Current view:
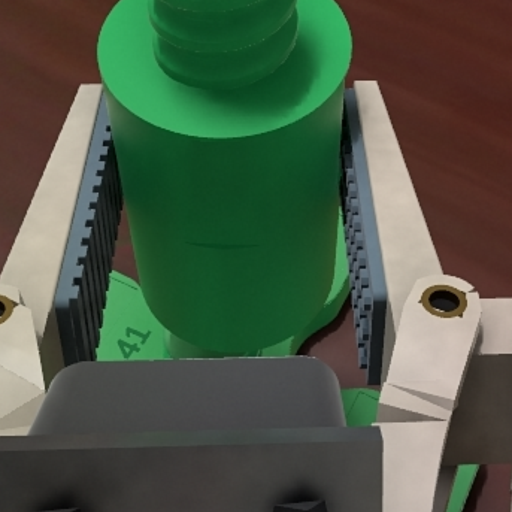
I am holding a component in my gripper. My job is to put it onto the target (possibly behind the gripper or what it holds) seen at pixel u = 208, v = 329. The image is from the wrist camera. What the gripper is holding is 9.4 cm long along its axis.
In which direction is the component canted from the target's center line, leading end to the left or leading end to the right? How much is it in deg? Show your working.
Leading end at [237, 263]
50 mm back along its center line: [229, 108]
If it were straight, that would be at [221, 108]
The difference has a component of 7.5 px to the right
At about 5.62 px/mm, that's 7.5 / 5.62 = 1.3 mm
Its tail end leans asin(1.3 / 50) = 1° that way, so its leading end points to the left
Answer: 1° left
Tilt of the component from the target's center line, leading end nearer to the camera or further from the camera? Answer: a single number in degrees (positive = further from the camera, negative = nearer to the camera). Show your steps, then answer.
Leading end at [237, 263]
50 mm back along its center line: [229, 108]
If it were straight, that would be at [221, 108]
The difference has a component of 1.3 px nearer to the camera
At about 4.17 px/mm, that's 1.3 / 4.17 = 0.3 mm
Its tail end leans asin(0.3 / 50) = 0° that way
Answer: 0
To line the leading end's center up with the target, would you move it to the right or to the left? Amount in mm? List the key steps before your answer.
Leading end at [237, 263], target at [208, 329]
Gap along the axis ≈ 26.4 mm
Pushed straight on, it lands at [243, 325]
Its miss has a component of 35.4 px to the right
Scale that way ≈ 4.3 px/mm
Offset = 35.4 / 4.3 = 8.2 mm
Answer: 8.2 mm left
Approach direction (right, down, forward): [0.01, 0.68, 0.73]
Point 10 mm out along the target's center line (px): [205, 307]
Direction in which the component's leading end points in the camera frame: [-0.02, 0.68, 0.73]
